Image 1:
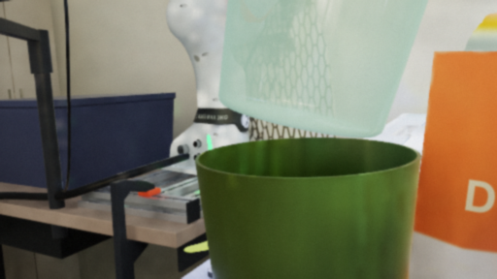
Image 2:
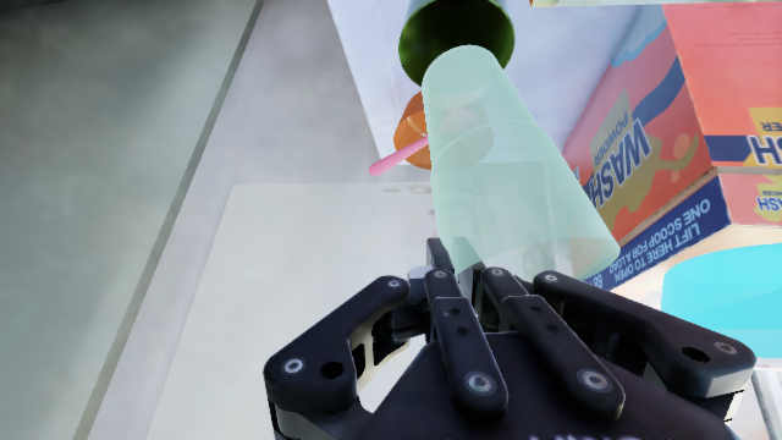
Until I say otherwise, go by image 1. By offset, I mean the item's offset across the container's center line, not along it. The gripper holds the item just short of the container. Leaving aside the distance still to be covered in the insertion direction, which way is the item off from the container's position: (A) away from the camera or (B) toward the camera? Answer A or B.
B
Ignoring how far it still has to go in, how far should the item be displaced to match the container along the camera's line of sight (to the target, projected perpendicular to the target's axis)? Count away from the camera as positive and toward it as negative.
+12.4 mm
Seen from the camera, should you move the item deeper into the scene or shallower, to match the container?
Deeper
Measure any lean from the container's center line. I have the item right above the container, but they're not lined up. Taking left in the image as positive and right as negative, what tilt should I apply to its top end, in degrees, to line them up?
14°
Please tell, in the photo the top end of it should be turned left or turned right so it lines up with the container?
left
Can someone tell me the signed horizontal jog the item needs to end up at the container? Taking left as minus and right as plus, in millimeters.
+1.7 mm
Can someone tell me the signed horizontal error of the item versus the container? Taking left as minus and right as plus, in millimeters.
-1.7 mm
